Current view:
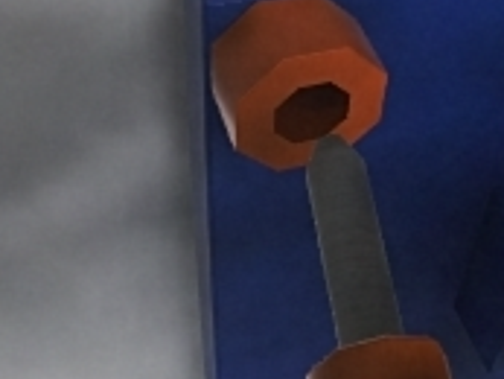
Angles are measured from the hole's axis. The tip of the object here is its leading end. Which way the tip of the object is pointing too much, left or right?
It points too much to the right.
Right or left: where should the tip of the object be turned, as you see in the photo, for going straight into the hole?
left
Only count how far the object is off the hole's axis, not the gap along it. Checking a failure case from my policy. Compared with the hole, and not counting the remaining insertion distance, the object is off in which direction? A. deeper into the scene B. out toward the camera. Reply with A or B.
B
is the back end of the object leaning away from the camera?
yes
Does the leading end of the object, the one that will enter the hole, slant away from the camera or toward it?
toward
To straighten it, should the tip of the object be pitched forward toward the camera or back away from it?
The tip should be pitched back away from the camera.
